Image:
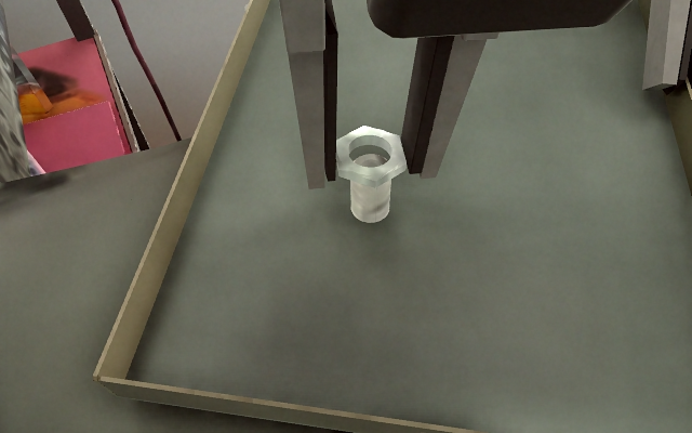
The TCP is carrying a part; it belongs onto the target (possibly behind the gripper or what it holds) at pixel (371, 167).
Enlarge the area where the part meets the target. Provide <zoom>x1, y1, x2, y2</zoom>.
<zoom>300, 100, 420, 220</zoom>
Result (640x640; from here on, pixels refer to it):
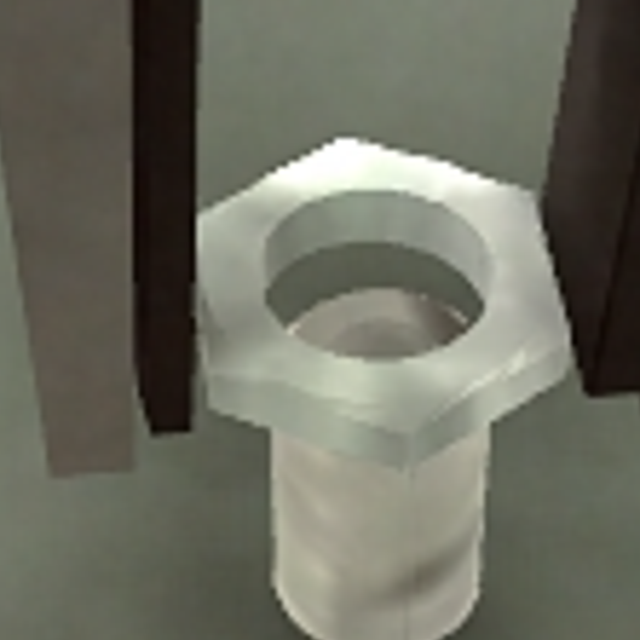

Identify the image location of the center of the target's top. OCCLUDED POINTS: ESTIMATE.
[382, 363]

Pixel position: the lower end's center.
[372, 324]

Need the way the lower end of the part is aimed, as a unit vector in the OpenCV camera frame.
[-0.01, 0.60, 0.80]

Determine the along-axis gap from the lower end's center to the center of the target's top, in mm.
1.9

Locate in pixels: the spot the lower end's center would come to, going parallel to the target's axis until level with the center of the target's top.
[372, 349]

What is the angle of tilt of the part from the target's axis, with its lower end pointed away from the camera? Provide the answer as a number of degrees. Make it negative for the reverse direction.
-2
